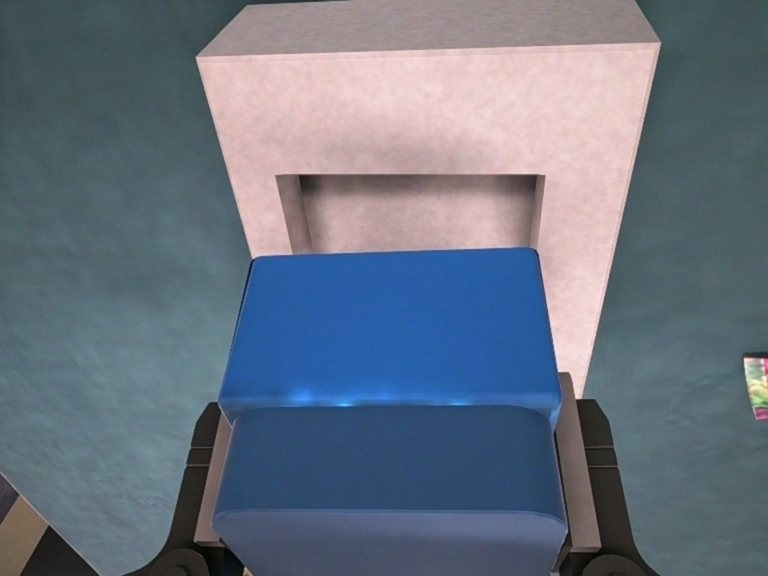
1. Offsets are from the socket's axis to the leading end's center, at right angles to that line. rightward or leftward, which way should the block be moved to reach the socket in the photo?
rightward
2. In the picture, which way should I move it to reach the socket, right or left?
right
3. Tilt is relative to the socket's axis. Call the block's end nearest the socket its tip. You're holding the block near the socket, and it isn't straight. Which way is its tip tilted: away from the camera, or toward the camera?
toward
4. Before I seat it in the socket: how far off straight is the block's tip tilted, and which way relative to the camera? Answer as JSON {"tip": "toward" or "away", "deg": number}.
{"tip": "toward", "deg": 7}
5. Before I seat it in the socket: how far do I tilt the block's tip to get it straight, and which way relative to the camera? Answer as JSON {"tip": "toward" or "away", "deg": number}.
{"tip": "away", "deg": 7}
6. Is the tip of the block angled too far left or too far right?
Too far left
